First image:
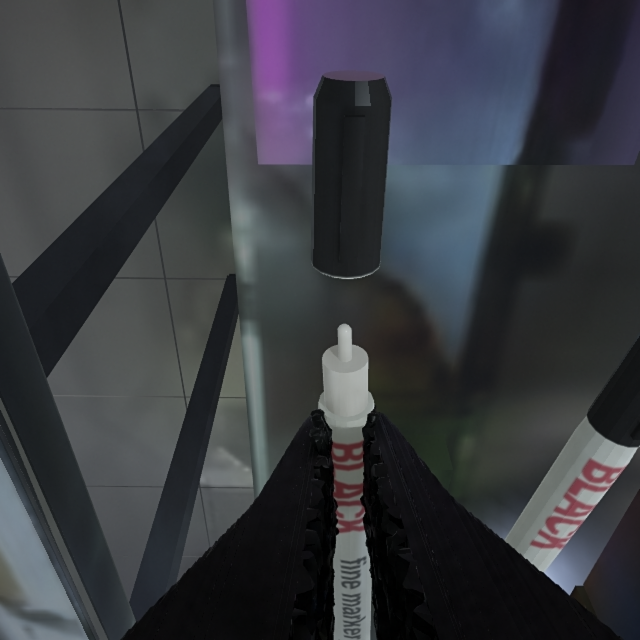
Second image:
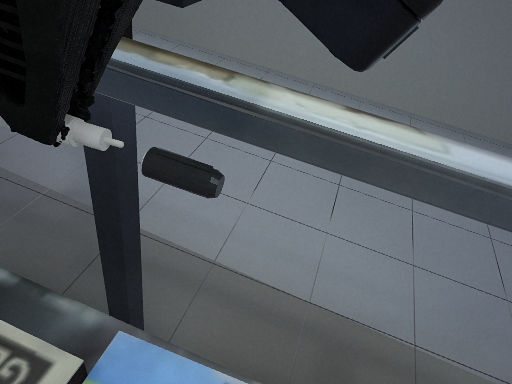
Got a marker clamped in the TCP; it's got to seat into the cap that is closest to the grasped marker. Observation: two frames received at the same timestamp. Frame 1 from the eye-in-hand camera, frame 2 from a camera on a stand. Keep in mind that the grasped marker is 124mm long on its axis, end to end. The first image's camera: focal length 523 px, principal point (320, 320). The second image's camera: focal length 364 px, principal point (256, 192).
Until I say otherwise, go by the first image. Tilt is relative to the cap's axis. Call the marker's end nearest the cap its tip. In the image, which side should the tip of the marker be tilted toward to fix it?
Right

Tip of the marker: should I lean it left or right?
Right.

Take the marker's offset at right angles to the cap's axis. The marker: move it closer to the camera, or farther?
Farther
